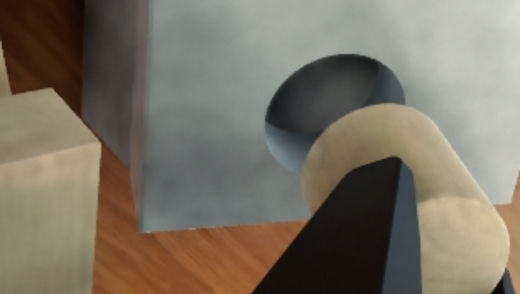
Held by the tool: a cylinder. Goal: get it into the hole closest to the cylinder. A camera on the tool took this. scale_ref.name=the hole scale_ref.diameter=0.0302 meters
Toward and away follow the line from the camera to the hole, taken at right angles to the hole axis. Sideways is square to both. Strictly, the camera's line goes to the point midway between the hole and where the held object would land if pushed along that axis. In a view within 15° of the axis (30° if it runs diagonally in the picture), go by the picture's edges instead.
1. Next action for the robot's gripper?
Move the cylinder 1.8 mm left and 1.6 mm closer to the camera. Then guide it straight in.
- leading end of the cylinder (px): (373, 167)
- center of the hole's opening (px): (336, 118)
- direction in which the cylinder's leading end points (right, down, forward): [-0.34, -0.47, 0.81]
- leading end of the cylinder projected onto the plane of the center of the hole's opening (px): (347, 119)
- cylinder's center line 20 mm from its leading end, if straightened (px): (409, 233)
